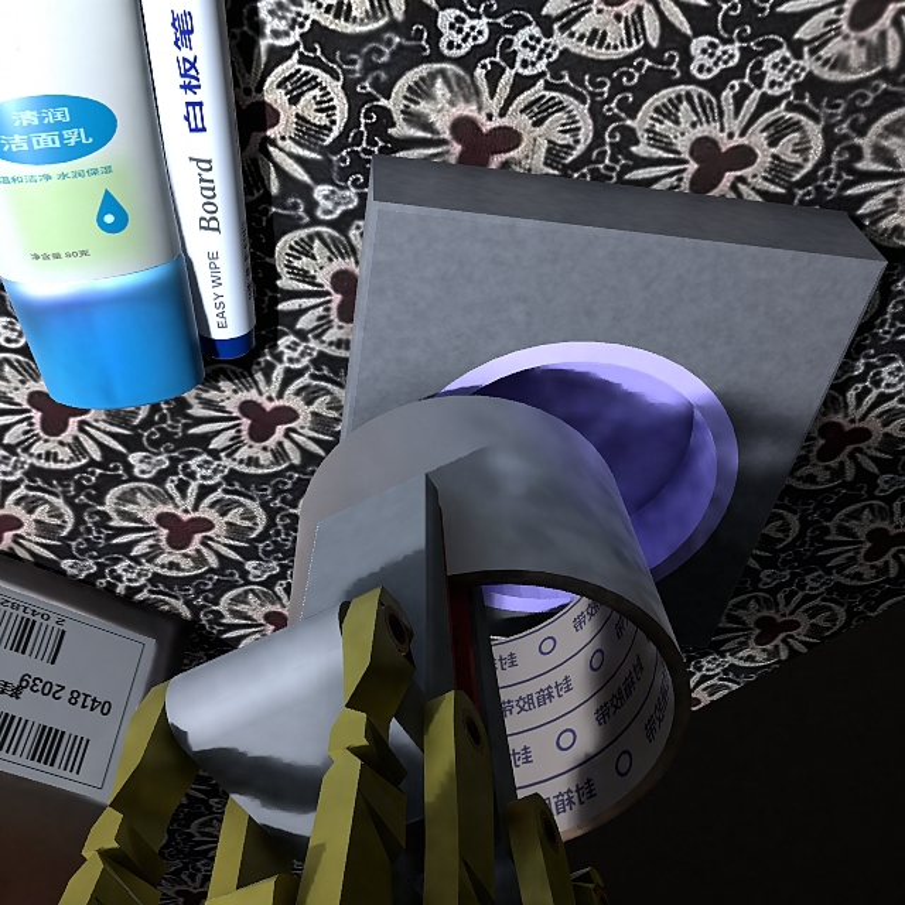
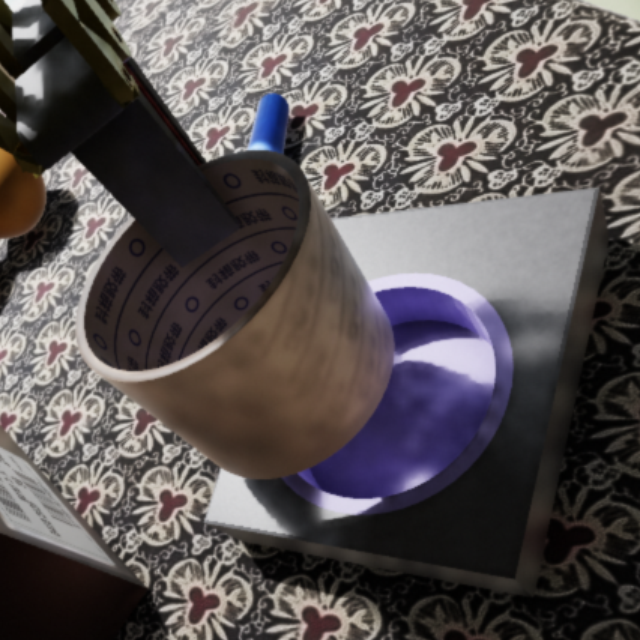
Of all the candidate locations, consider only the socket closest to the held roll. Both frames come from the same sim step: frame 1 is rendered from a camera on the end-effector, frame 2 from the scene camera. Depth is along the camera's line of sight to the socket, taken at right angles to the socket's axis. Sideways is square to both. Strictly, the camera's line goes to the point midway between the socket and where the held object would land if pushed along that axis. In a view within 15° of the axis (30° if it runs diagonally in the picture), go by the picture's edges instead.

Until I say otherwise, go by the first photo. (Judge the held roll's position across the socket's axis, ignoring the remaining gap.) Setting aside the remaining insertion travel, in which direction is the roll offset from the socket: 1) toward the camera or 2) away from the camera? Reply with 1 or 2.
1
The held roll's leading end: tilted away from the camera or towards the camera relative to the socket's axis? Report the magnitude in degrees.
away, 5°
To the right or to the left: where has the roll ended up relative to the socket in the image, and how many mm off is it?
To the left, 26.5 mm
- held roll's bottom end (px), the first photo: (462, 535)
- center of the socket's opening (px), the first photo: (562, 492)
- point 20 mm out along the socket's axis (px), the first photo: (575, 545)
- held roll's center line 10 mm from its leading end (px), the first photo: (465, 561)
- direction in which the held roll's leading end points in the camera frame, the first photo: [-0.06, -0.54, 0.84]
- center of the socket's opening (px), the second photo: (376, 389)
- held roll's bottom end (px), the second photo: (287, 377)
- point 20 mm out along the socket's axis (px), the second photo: (353, 362)
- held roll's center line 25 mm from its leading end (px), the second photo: (250, 335)
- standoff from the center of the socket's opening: 15.3 mm
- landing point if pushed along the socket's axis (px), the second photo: (307, 395)
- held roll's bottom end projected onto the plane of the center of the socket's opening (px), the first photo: (457, 494)
